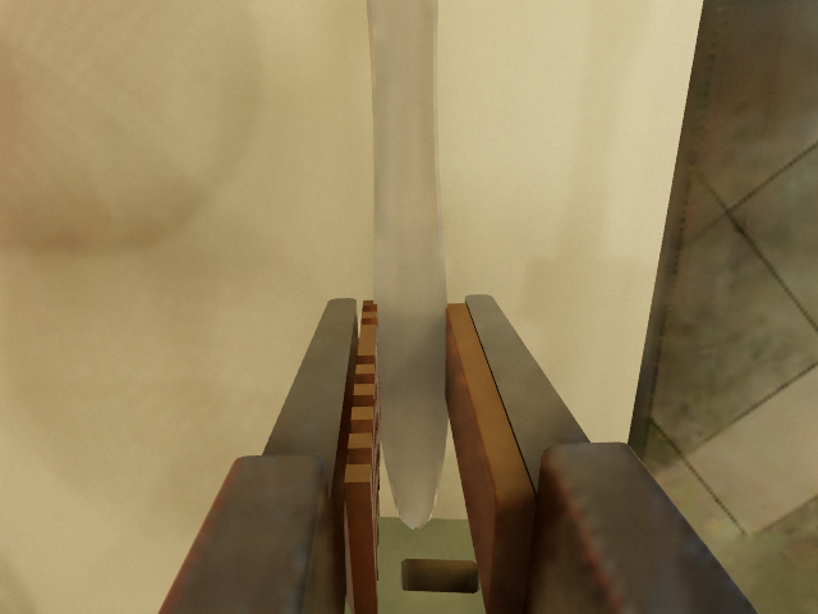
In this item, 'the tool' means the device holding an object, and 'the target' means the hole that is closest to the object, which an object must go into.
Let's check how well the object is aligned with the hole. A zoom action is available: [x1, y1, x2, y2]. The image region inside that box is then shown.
[250, 304, 560, 614]
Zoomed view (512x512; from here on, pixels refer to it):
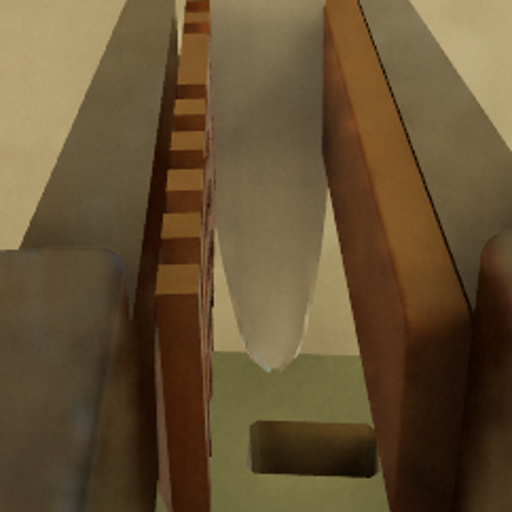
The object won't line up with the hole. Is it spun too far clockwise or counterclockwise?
It's spun 7.7° too far counterclockwise.
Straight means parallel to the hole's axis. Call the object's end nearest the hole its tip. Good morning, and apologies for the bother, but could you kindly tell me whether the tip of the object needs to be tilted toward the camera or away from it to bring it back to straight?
Away
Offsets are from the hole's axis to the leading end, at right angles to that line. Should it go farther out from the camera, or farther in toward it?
Farther out from the camera, 5.1 mm.
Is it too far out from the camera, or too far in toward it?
Too far in toward the camera, 5.1 mm.
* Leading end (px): [273, 362]
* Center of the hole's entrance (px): [312, 447]
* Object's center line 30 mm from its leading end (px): [265, 83]
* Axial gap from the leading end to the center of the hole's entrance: 17.9 mm
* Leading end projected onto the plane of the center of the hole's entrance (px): [277, 489]
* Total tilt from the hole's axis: 4.9°
